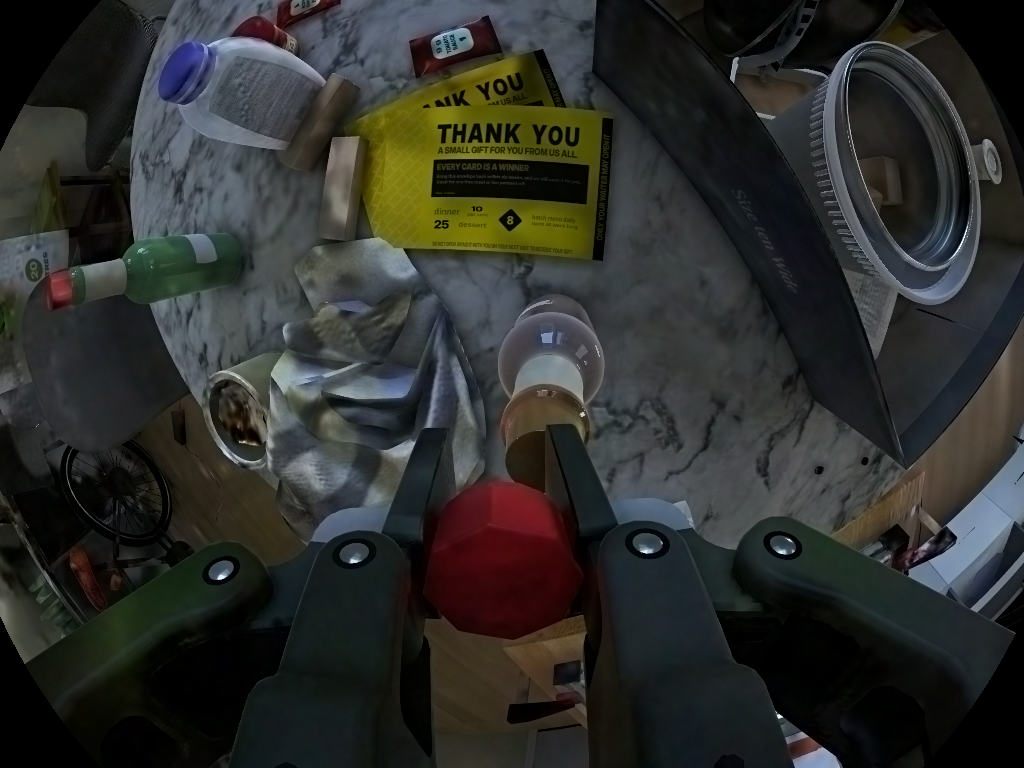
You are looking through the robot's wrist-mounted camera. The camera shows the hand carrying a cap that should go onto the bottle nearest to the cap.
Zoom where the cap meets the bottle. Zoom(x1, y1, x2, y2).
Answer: zoom(380, 370, 710, 700)
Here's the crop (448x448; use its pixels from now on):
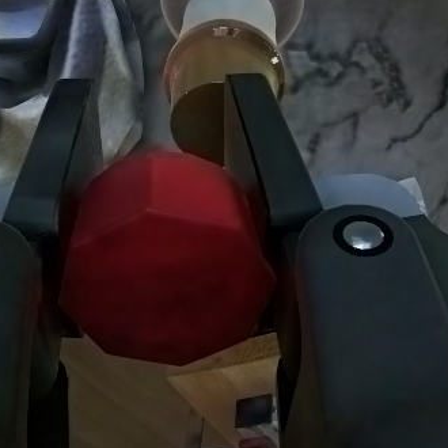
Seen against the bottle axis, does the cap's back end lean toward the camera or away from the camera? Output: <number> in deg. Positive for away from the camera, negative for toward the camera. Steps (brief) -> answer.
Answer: Leading end at (165, 228)
10 mm back along its center line: (165, 274)
If it were straight, that would be at (152, 282)
The difference has a component of 8.5 px toward the camera
At about 5.5 px/mm, that's 8.5 / 5.5 = 1.5 mm
Its back end leans asin(1.5 / 10) = 9° that way, so its leading end points away from the camera
=> -9
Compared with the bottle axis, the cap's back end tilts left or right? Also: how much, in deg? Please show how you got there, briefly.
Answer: Leading end at (165, 228)
10 mm back along its center line: (165, 274)
If it were straight, that would be at (152, 282)
The difference has a component of 11.4 px right
At about 8.55 px/mm, that's 11.4 / 8.55 = 1.3 mm
Its back end leans asin(1.3 / 10) = 7° that way, so its leading end points left
=> right, 7°
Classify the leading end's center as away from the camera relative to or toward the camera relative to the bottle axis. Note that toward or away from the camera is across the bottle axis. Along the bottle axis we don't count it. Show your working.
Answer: Leading end at (165, 228), bottle at (219, 127)
Gap along the axis ≈ 29.8 mm
Pushed straight on, it lands at (188, 119)
Its miss has a component of 3.0 px toward the camera
Scale that way ≈ 4.73 px/mm
Offset = 3.0 / 4.73 = 0.6 mm
=> toward
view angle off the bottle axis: 31°
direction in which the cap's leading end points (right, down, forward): [-0.03, -0.19, 0.98]
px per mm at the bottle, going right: 5.5
